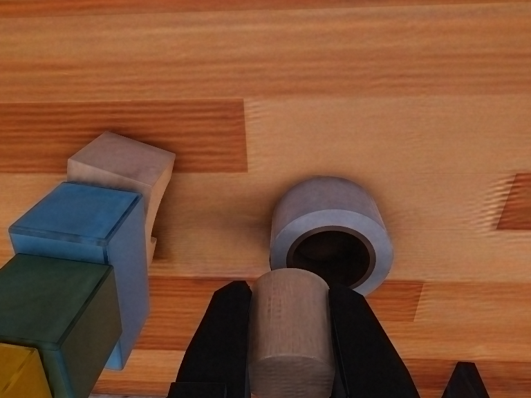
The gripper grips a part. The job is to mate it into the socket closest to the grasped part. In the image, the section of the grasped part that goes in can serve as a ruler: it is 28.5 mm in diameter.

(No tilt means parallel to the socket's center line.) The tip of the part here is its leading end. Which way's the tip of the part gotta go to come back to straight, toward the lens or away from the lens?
Away
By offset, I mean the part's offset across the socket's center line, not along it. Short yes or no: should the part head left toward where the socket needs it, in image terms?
No
